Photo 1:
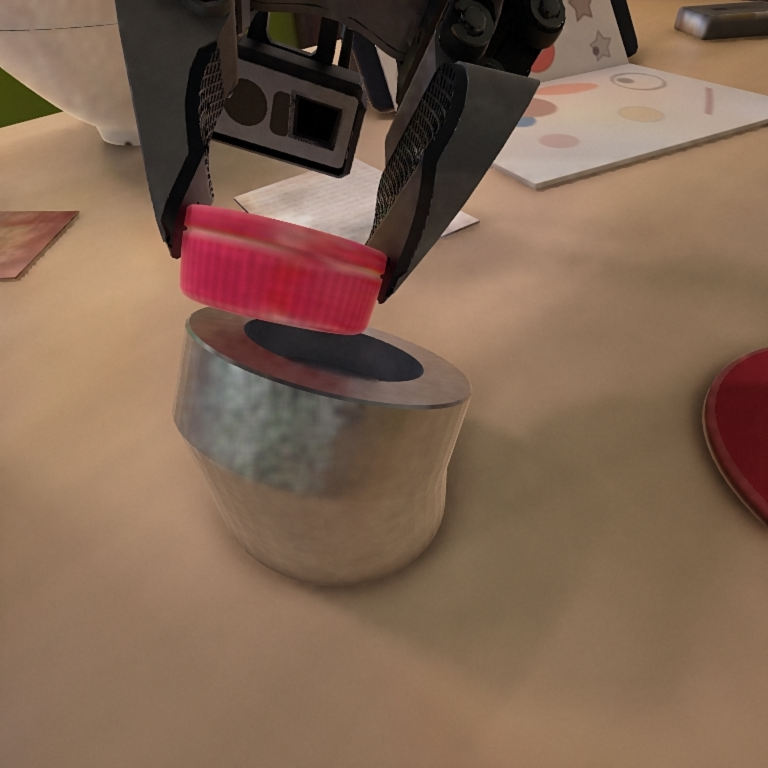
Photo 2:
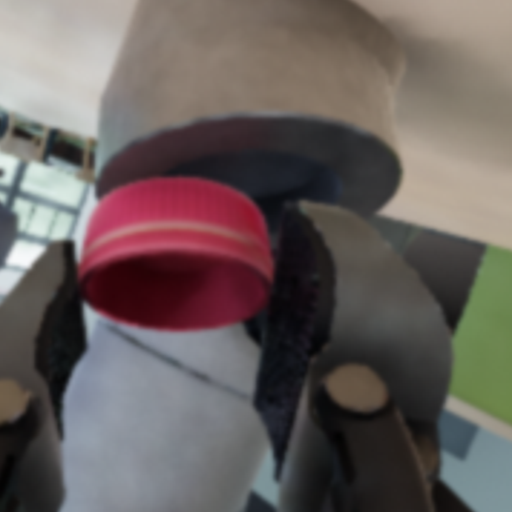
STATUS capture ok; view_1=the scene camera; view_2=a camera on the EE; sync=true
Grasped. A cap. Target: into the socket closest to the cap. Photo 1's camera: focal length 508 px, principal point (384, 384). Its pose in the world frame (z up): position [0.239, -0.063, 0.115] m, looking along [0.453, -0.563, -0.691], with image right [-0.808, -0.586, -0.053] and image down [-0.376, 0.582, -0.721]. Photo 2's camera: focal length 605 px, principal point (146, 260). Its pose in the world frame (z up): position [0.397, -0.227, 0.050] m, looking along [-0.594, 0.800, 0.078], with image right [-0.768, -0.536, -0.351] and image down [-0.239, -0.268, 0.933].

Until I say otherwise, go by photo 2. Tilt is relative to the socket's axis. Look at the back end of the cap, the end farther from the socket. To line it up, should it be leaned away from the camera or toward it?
Away
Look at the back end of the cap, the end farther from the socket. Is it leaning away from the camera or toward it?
Toward it
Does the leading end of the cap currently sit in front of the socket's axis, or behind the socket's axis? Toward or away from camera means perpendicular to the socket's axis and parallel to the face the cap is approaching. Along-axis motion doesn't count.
Behind
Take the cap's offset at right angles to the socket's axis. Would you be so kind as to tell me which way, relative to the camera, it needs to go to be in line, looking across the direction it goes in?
Toward the camera
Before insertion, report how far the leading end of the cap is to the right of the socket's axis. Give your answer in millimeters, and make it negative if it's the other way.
-15.0
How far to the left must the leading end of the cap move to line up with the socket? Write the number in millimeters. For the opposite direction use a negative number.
-15.0
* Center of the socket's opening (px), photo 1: (336, 346)
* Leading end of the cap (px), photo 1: (275, 315)
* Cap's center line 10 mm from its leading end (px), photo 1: (284, 268)
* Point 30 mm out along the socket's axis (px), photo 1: (369, 214)
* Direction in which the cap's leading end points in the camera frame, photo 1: [-0.23, 0.96, 0.16]
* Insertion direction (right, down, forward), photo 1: [-0.26, 0.92, 0.30]
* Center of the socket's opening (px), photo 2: (242, 199)
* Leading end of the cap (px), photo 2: (175, 225)
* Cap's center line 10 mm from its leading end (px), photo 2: (175, 264)
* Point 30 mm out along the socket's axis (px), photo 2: (248, 331)
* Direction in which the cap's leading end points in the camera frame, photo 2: [0.04, -0.88, 0.48]
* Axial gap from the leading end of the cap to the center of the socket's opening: 4.8 mm
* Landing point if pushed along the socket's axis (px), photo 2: (176, 206)
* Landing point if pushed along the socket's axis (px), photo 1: (271, 336)
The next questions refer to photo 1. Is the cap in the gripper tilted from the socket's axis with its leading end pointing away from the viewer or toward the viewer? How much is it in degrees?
8.2° toward
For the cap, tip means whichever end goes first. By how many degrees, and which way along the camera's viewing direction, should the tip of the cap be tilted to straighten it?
8.2° away from the camera
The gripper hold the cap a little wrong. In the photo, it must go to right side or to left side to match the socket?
Right side
